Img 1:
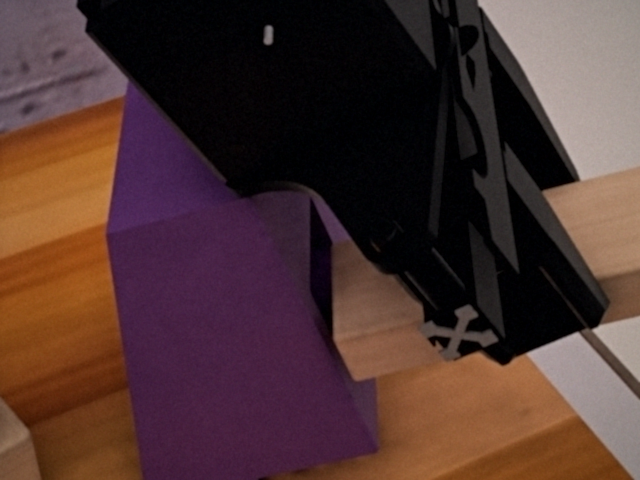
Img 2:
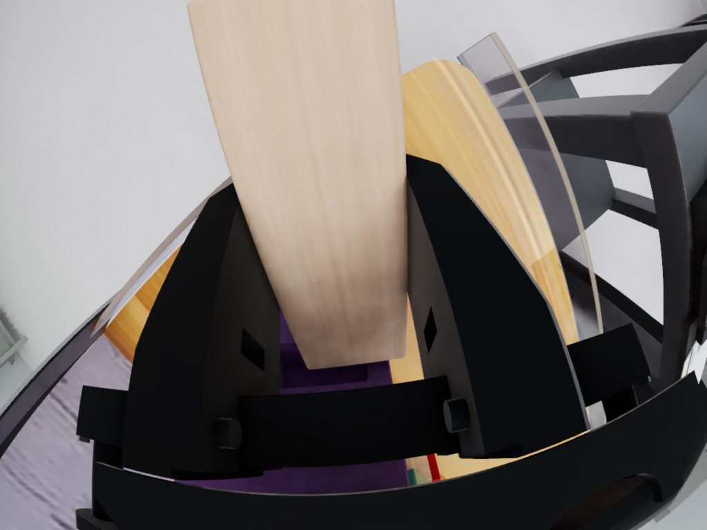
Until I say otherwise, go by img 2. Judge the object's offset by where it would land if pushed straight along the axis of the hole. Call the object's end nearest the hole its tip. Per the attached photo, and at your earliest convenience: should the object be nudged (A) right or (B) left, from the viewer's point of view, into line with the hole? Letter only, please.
B
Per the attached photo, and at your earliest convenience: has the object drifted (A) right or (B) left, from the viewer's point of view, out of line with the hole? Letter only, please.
A
